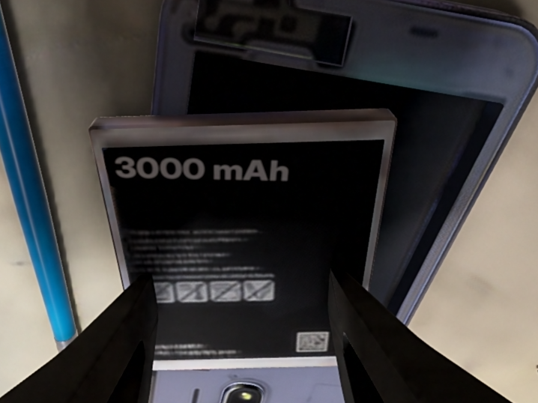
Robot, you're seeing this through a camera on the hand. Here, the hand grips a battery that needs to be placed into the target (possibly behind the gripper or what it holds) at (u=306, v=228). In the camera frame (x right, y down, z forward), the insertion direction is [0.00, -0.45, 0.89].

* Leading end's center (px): (245, 253)
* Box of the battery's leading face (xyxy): [93, 107, 390, 355]
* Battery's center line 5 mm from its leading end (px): (245, 268)
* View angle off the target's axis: 41.4°
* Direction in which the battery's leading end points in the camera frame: [0.00, -0.46, 0.89]
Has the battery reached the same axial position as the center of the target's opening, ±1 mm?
Yes
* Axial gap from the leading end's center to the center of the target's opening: 0.0003 m
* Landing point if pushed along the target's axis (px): (245, 252)
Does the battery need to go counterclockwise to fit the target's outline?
No
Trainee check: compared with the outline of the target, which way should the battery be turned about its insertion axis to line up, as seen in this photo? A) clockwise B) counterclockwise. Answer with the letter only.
A
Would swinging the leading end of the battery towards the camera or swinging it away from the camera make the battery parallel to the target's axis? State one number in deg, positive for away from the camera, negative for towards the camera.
0.3
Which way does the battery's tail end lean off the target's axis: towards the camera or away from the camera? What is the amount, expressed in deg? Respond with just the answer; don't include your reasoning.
0.3° away
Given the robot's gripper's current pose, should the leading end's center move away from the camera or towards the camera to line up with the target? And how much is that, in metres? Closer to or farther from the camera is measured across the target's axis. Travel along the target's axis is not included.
0.0056 m towards
